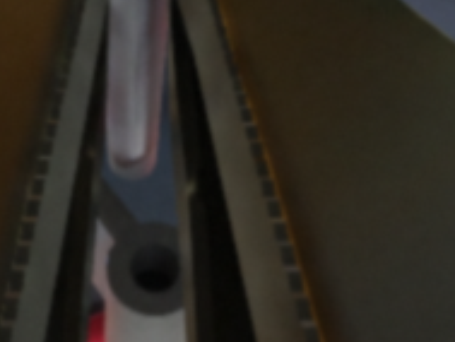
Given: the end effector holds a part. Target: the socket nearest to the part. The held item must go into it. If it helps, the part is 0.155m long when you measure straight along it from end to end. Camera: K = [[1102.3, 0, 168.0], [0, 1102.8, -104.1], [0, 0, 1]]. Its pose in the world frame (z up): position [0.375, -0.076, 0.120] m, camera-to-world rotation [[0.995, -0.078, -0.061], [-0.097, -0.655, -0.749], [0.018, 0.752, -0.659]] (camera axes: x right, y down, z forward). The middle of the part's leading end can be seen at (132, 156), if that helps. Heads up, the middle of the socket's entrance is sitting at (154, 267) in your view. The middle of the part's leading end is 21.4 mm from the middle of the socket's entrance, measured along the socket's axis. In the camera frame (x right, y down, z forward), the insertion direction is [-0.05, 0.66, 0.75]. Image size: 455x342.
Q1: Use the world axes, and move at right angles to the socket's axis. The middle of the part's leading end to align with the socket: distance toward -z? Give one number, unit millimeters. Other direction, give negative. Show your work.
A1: Move to the right ≈ 4.7 mm, along [0.99, -0.14, 0.07]
Move away from the viewer ≈ -7.6 mm, along [0.07, -0.01, -1.00]
z: 4.7 × 0.07 + -7.6 × -1.0 = 7.9 mm
So: -7.9

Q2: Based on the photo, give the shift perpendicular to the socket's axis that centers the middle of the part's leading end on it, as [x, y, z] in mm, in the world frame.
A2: [4.1, -0.6, 7.9]

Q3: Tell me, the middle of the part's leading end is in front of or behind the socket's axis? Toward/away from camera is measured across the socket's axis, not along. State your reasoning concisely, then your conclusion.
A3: Leading end at (132, 156), socket at (154, 267)
Gap along the axis ≈ 21.4 mm
Pushed straight in, it lands at (129, 220)
Its miss has a component of 45.3 px away from the viewer
Scale that way ≈ 5.97 px/mm
Offset = 45.3 / 5.97 = 7.6 mm
So: behind

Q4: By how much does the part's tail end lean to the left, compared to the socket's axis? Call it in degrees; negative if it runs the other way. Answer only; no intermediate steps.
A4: 0

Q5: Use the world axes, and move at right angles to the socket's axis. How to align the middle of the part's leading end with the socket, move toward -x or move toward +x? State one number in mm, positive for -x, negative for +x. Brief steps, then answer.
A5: Move to the right ≈ 4.7 mm, along [0.99, -0.14, 0.07]
Move away from the viewer ≈ -7.6 mm, along [0.07, -0.01, -1.00]
x: 4.7 × 0.99 + -7.6 × 0.07 = 4.1 mm
So: -4.1

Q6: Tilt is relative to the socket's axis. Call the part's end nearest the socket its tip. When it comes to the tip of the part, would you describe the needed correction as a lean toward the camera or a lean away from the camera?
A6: Toward

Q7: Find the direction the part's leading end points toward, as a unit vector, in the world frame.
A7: [-0.12, -0.97, -0.21]

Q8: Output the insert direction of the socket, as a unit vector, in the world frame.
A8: [-0.15, -0.99, 0.00]

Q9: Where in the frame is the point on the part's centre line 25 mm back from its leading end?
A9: (132, 103)

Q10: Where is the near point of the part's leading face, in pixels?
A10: (130, 181)

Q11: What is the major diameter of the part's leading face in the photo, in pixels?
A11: 48

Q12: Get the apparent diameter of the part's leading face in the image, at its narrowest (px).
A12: 47

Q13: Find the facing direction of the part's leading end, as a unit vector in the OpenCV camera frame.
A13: [-0.03, 0.48, 0.87]

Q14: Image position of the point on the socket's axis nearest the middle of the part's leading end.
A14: (160, 206)

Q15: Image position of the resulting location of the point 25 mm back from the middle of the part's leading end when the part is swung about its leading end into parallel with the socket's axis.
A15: (136, 65)

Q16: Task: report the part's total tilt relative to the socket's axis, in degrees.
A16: 12
